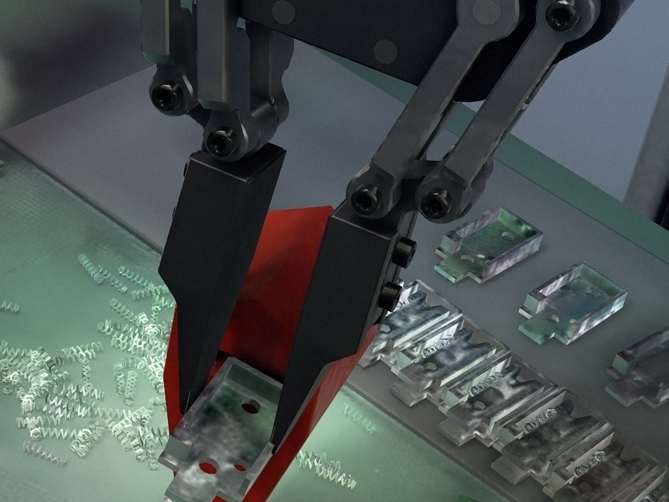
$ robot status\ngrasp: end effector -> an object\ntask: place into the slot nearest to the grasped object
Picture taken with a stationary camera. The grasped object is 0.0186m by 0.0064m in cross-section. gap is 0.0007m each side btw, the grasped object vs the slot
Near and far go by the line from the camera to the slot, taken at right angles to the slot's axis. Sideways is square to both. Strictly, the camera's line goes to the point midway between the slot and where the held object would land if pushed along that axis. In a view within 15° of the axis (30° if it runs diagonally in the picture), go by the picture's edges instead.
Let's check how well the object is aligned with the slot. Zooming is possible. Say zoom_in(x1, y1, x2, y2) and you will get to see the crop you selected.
zoom_in(120, 232, 390, 502)
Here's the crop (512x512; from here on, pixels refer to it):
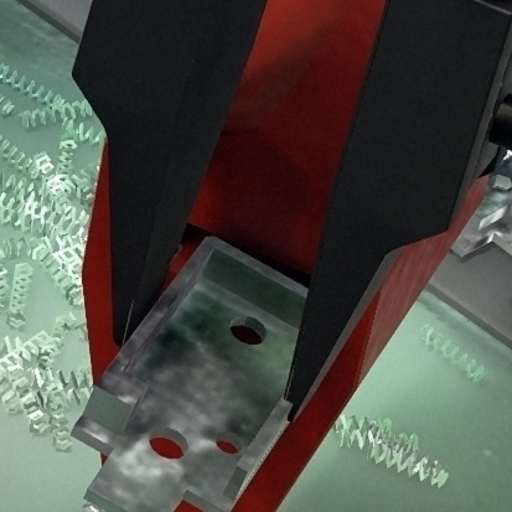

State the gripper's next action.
Roll the object 9° counterclockwise, as seen from its rear end. Shift the object 5.6 mm left and 5.4 mm away from the camera. Then guide it straight in.

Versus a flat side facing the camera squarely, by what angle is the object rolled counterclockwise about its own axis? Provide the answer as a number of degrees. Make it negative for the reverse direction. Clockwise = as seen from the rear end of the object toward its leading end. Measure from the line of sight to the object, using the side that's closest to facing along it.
8

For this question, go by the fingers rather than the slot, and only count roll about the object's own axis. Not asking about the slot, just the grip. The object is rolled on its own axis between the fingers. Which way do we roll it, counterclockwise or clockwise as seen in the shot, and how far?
Counterclockwise, 8°

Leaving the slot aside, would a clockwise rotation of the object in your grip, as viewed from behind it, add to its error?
Yes

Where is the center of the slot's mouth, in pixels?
(228, 268)

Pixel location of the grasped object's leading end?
(272, 292)

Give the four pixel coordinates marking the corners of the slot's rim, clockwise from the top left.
(155, 208), (314, 276), (302, 327), (145, 259)

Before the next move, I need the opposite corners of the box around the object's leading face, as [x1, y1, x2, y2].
[191, 232, 354, 352]

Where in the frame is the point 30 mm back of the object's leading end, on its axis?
(158, 453)

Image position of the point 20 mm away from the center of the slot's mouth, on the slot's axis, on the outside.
(152, 370)

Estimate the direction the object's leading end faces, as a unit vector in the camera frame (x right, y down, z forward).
[0.37, -0.50, 0.78]

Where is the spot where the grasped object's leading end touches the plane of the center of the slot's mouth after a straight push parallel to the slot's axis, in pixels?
(289, 269)

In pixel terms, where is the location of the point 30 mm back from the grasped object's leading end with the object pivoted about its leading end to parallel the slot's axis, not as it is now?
(156, 453)
